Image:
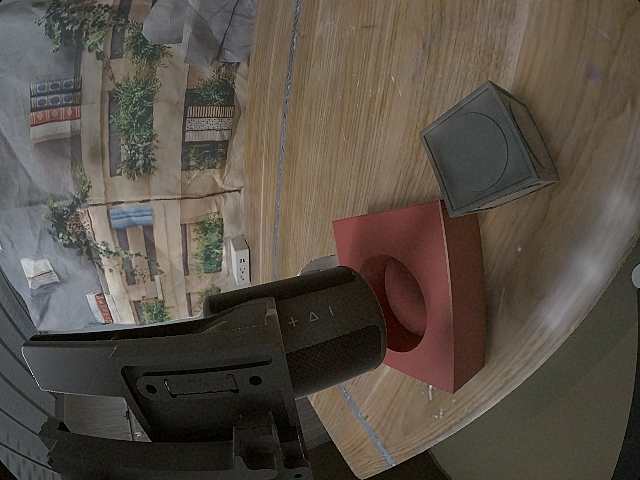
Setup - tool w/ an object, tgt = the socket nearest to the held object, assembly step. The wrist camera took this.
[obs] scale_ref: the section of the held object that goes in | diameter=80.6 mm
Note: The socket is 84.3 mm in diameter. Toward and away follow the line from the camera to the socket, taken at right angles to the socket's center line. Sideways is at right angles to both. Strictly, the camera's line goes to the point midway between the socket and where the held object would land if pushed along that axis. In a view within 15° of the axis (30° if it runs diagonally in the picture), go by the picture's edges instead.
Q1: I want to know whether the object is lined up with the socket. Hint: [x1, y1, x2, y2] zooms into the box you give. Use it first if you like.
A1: [170, 190, 430, 450]
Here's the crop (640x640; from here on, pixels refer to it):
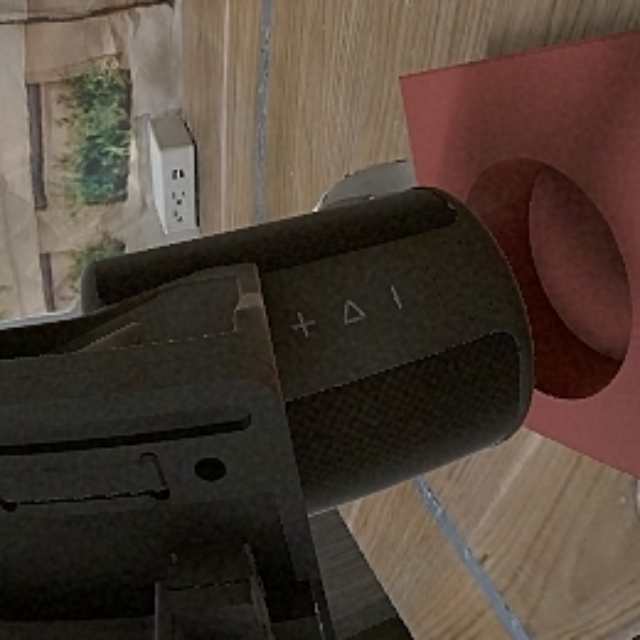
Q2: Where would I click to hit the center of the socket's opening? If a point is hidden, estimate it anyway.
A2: (535, 282)
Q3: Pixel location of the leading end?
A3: (460, 314)
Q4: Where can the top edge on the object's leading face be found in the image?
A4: (418, 194)
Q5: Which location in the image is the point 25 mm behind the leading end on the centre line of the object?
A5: (384, 339)
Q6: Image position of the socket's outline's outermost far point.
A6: (472, 307)
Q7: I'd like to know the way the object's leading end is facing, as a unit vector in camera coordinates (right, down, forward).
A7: [0.91, -0.17, 0.38]
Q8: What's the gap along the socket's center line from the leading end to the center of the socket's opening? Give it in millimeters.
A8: 33.6 mm
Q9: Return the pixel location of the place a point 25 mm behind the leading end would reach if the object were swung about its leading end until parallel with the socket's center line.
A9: (387, 341)
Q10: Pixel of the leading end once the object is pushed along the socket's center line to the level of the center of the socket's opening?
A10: (543, 281)
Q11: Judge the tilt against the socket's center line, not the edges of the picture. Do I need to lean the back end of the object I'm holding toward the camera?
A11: Yes.
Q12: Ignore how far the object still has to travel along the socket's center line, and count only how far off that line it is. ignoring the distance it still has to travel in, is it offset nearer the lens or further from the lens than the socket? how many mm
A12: nearer the lens, 4.0 mm
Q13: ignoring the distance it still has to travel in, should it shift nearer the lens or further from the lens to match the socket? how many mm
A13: further from the lens, 4.0 mm
